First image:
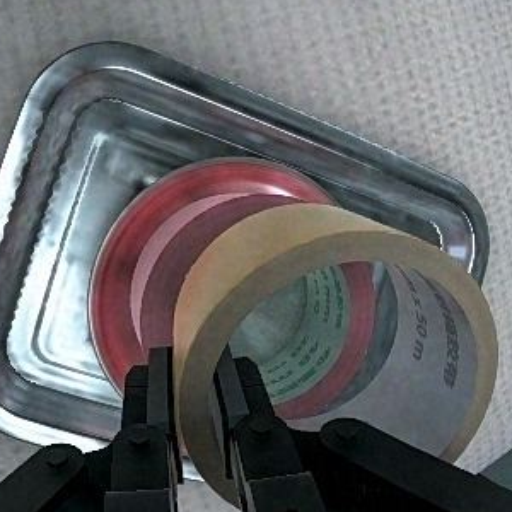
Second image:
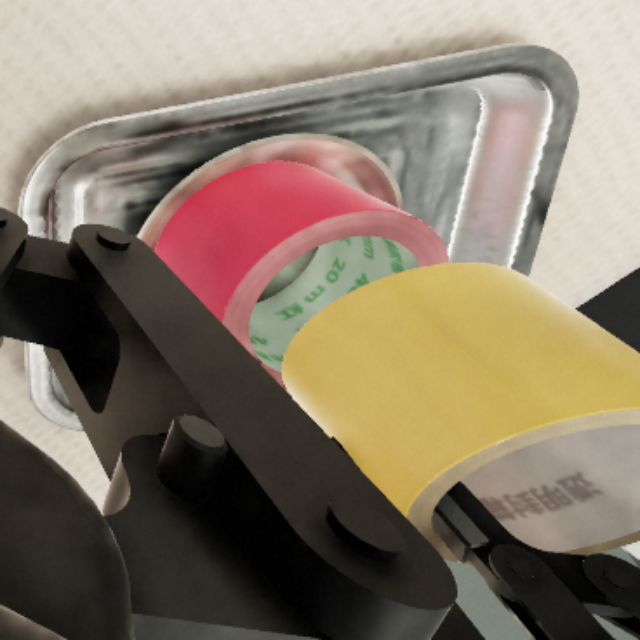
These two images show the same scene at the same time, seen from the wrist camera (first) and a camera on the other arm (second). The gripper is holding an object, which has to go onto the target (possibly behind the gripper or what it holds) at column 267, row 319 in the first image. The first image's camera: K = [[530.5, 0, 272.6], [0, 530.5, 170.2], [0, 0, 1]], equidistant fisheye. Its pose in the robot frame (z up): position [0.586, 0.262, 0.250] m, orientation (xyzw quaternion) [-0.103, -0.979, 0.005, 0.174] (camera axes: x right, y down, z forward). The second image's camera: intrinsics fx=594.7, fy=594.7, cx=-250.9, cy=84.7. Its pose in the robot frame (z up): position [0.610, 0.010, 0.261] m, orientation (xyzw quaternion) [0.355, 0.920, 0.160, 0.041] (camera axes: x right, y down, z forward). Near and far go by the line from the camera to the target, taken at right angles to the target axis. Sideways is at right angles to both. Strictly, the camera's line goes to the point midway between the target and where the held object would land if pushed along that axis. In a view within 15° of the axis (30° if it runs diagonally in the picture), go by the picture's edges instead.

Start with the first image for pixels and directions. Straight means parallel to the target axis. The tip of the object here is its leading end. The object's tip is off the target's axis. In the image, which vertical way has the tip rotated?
Up
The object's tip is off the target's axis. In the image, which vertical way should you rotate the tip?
Down
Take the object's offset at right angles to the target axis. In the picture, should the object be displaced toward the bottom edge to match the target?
Yes
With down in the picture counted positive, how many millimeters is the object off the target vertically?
-1.9 mm
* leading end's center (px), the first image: (301, 328)
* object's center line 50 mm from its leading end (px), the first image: (345, 388)
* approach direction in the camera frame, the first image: [-0.34, 0.05, 0.94]
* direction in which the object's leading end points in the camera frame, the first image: [-0.19, -0.06, 0.98]
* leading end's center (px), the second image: (406, 345)
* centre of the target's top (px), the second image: (335, 309)
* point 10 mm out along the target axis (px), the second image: (357, 325)
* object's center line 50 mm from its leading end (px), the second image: (547, 475)
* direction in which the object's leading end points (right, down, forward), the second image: [0.04, -0.47, 0.88]
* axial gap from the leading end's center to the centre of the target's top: 25.7 mm
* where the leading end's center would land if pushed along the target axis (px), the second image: (343, 302)
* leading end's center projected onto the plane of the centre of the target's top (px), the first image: (276, 314)
